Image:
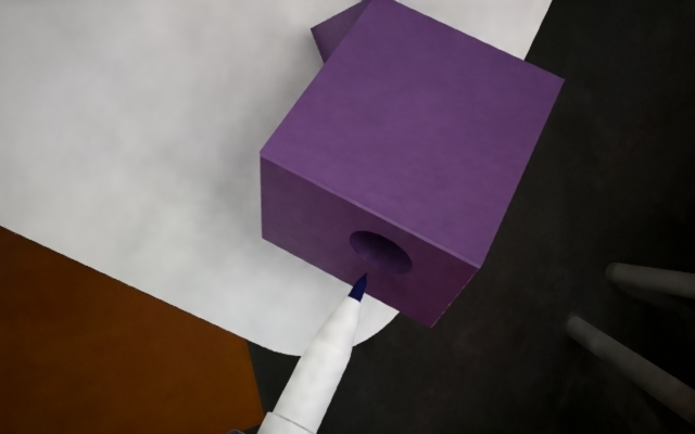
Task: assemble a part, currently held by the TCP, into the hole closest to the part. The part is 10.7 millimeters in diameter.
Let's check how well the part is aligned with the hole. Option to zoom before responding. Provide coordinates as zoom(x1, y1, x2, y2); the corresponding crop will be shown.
zoom(220, 174, 480, 434)
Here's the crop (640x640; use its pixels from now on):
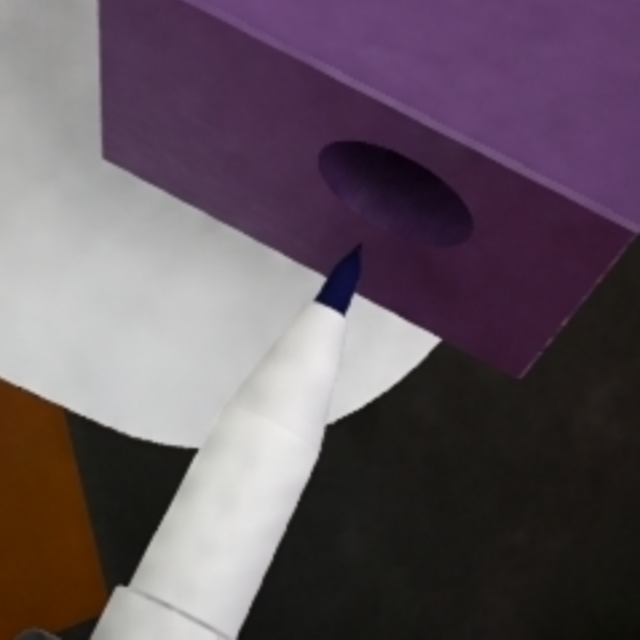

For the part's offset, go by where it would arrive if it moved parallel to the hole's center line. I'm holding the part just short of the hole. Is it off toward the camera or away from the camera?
It's off away from the camera.

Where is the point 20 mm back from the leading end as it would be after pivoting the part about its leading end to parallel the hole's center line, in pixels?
[249, 444]

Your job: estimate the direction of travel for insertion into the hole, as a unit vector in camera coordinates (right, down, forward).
[0.46, -0.76, 0.46]

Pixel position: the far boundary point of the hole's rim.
[376, 226]

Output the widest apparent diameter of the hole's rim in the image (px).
173

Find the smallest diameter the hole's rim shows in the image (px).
75

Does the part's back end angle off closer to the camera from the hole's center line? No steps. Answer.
no

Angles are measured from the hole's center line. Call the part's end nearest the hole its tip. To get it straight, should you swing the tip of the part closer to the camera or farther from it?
farther

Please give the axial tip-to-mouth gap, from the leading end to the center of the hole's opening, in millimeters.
3.9

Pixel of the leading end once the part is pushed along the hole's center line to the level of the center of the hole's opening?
[382, 204]

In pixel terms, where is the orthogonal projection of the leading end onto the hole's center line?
[374, 231]

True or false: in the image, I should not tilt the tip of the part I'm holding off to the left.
True

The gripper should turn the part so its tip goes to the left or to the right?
So the tip goes to the right.

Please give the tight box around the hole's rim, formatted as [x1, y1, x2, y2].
[317, 140, 473, 246]

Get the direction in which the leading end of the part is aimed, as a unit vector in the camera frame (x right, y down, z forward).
[0.43, -0.82, 0.38]

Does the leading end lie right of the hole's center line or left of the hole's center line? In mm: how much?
0.5 mm left

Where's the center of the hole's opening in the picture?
[394, 195]

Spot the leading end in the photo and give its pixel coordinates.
[362, 240]
